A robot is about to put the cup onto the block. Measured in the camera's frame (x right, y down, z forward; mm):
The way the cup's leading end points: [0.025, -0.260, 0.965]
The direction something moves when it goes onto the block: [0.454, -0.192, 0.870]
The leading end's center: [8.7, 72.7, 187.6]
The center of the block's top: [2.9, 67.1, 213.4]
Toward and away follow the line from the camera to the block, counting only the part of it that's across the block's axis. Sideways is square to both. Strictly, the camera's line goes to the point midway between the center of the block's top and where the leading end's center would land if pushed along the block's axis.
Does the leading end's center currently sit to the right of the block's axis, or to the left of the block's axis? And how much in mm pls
14.1 mm right
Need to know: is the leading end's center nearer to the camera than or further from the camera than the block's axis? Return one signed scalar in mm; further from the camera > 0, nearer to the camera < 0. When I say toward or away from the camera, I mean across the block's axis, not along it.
-9.8
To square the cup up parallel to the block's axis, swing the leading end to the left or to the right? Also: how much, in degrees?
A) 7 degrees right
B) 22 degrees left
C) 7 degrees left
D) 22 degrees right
D
